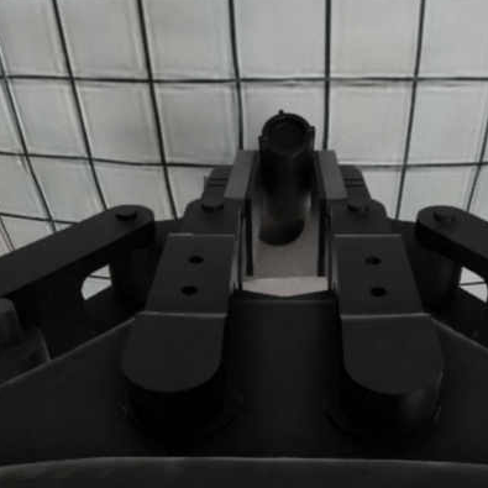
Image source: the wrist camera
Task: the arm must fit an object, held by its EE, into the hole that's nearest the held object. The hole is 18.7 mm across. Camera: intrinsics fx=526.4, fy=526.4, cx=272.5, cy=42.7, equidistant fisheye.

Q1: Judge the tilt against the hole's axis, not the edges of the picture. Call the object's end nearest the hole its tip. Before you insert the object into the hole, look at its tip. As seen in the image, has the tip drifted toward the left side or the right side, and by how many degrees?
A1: The left side, 4 degrees
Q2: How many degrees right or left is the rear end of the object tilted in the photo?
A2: 4° right.
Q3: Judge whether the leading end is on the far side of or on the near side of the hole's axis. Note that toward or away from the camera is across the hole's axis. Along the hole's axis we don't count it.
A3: Far side
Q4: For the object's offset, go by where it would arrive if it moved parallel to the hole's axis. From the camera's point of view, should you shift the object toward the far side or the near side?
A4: The near side
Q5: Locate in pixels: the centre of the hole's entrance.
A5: [278, 221]
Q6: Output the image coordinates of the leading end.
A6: [286, 201]
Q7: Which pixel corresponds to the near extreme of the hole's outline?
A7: [282, 245]
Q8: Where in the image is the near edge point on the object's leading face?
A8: [290, 222]
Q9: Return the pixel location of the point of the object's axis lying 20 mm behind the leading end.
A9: [286, 172]
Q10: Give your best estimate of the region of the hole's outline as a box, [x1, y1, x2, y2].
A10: [251, 197, 304, 245]
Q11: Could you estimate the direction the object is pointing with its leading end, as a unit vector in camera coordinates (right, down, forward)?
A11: [0.02, 0.68, 0.73]
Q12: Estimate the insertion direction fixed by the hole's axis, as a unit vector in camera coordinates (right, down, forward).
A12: [0.09, 0.67, 0.74]
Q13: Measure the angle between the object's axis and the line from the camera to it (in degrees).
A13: 26
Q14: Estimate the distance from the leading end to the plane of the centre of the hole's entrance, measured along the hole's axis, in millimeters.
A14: 12.6
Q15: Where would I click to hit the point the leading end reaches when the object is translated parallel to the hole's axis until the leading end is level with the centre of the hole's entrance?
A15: [289, 216]
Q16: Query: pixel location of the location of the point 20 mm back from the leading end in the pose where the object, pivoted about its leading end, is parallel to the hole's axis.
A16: [282, 173]
